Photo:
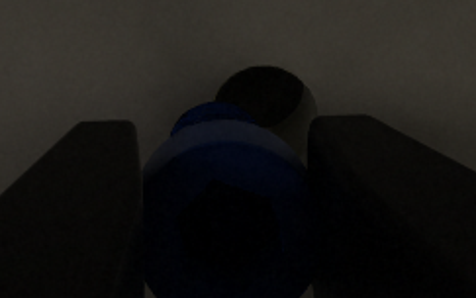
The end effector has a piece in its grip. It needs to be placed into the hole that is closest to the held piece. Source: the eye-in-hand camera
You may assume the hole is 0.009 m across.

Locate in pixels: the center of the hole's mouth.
(263, 117)

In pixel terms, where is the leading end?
(216, 147)

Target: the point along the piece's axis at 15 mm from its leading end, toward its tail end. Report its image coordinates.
(221, 189)

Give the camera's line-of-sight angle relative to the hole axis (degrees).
14°

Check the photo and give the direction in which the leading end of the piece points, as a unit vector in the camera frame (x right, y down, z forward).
[0.08, -0.13, 0.99]

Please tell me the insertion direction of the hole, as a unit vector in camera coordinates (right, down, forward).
[0.09, -0.17, 0.98]

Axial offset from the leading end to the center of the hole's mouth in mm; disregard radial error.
Can't tell exactly from nearly end-on: about 0 to 12 mm. A side view would settle it.

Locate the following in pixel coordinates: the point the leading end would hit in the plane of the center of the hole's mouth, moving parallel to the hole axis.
(215, 141)

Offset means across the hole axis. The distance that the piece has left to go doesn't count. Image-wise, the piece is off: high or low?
Low

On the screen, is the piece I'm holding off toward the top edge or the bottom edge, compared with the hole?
bottom

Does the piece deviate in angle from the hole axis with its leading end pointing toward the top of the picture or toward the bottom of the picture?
down
